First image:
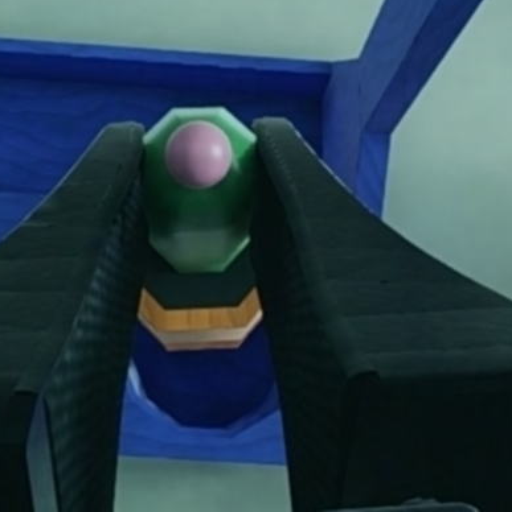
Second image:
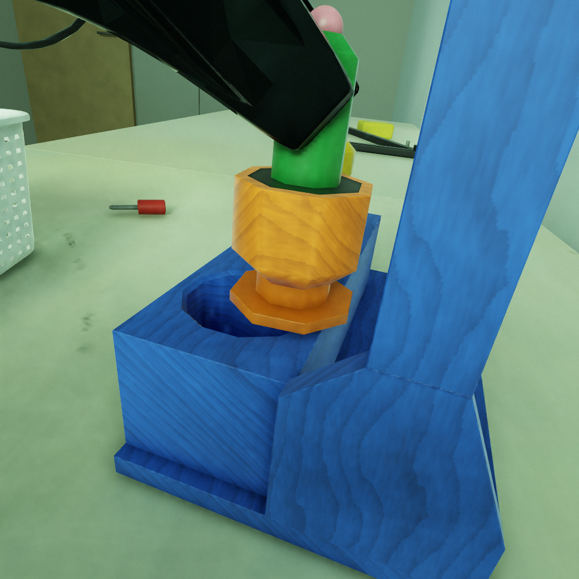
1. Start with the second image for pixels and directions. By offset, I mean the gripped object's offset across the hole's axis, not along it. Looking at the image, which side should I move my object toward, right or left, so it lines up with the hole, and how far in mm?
Left, 14 mm
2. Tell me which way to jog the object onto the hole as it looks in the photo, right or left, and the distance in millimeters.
Left, 14 millimeters
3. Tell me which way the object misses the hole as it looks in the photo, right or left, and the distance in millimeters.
Right, 14 millimeters
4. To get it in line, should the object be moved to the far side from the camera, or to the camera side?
To the far side from the camera, 1 mm.
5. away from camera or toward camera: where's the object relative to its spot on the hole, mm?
toward camera, 1 mm
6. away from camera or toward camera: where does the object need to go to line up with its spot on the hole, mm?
away from camera, 1 mm
